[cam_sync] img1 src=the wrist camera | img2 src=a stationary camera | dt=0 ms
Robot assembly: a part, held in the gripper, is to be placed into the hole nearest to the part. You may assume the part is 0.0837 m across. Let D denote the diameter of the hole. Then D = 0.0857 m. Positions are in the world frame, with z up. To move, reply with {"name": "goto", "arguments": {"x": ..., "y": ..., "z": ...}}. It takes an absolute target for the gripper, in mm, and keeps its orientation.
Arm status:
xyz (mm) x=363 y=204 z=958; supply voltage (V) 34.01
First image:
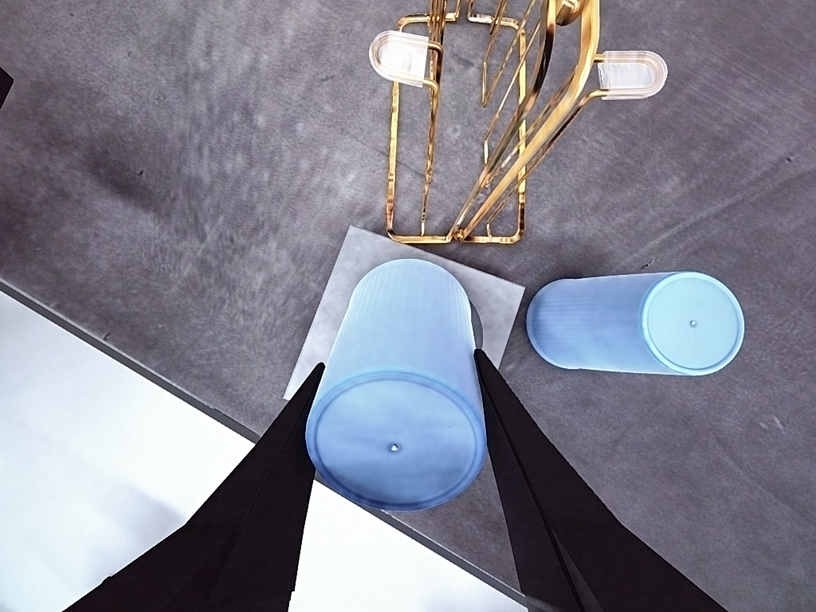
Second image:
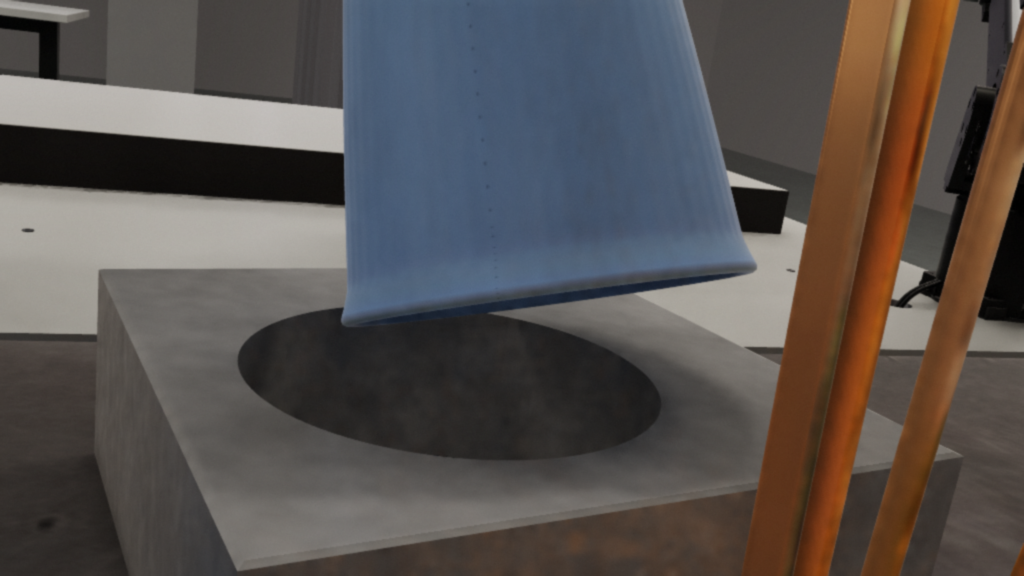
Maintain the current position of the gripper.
{"name": "goto", "arguments": {"x": 363, "y": 204, "z": 958}}
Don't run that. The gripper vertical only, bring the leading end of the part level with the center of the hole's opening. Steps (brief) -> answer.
Now at x=363 y=204 z=958
Move by x=0 y=0 z=-16
x: 363 + 0 = 363
y: 204 + 0 = 204
z: 958 - 16 = 942
Answer: {"name": "goto", "arguments": {"x": 363, "y": 204, "z": 942}}
